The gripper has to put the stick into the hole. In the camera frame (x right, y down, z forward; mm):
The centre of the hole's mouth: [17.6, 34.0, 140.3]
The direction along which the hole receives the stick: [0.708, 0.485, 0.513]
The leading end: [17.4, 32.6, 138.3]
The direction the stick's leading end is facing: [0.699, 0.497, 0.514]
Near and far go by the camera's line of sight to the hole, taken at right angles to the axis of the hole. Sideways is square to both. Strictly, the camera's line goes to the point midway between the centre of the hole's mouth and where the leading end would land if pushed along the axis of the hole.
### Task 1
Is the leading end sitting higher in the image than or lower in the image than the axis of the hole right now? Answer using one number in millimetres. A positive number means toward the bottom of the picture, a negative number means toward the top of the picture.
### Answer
-1
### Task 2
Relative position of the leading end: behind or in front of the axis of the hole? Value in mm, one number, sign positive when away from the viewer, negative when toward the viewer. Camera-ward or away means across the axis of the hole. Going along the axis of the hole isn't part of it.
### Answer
-1
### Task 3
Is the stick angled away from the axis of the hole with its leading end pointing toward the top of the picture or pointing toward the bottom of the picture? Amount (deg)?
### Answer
down, 1 degree
